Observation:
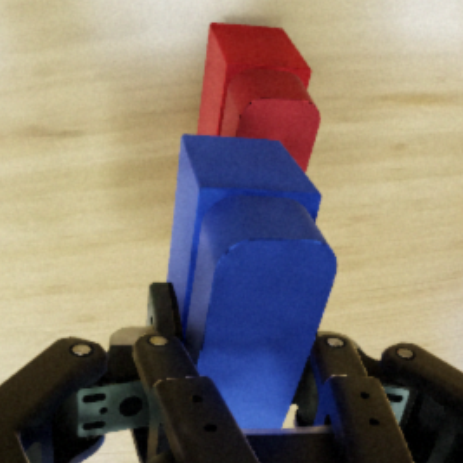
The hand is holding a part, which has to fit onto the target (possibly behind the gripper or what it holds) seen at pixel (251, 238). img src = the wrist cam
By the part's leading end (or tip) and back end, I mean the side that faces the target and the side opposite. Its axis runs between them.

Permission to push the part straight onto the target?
Not yet. Tilt the part's back end 4.0° left and 14.0° away from the camera, pivoting on its leading end. Move the part 21 mm right and 2 mm toward the camera. Then slide it straight on.
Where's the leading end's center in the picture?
(206, 304)
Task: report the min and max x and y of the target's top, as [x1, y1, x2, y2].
[194, 95, 327, 330]
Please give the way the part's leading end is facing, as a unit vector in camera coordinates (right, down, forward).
[0.02, -0.53, 0.85]
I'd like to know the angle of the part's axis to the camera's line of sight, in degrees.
38.9°
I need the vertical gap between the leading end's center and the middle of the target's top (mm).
26 mm
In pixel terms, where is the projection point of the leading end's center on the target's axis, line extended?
(263, 290)
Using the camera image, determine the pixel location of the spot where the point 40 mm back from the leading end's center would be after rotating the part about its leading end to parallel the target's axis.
(219, 404)
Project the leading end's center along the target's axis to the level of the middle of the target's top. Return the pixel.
(199, 252)
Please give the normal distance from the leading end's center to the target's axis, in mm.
21 mm
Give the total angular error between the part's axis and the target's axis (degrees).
14.6°
